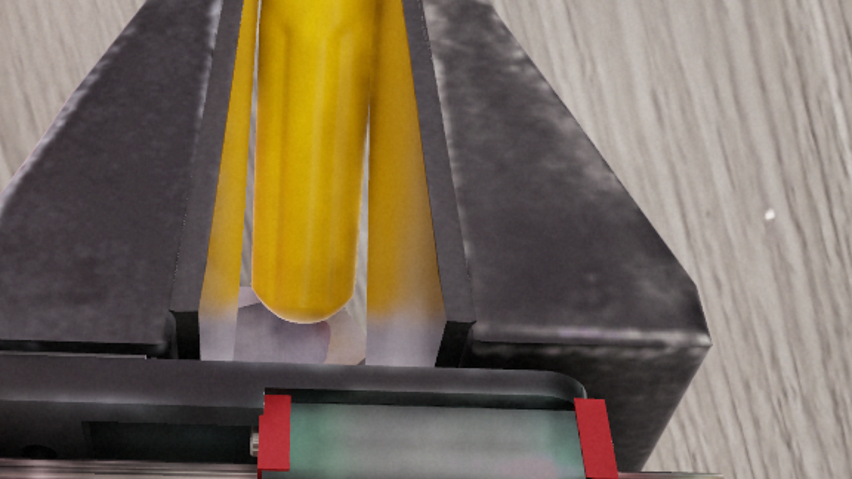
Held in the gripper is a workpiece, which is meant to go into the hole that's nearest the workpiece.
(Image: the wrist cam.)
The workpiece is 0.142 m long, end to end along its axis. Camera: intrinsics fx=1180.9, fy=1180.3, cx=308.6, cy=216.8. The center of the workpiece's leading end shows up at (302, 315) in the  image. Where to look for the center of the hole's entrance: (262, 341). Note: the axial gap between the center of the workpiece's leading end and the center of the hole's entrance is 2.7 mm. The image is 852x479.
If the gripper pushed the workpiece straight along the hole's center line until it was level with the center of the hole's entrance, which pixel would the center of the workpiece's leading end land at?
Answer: (302, 330)

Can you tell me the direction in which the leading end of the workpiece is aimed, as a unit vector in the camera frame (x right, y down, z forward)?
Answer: [-0.05, 0.90, 0.43]

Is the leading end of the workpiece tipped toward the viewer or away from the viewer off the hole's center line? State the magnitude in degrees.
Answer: 4 degrees toward

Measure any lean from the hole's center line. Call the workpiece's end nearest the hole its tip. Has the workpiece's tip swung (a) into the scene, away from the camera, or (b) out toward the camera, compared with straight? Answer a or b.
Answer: b

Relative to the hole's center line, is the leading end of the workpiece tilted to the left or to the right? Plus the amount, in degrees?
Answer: 4 degrees left

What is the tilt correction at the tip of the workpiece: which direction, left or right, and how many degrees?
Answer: Right, 4°

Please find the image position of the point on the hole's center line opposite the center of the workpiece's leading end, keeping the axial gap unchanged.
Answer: (261, 327)

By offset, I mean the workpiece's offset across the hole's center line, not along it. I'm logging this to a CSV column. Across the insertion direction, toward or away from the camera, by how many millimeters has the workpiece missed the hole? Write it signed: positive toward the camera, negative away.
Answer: -2.7

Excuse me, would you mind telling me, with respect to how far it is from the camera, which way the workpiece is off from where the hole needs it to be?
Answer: Too far from the camera

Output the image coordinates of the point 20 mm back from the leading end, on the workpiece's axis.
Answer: (308, 199)

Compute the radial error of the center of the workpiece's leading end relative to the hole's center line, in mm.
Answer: 6.9
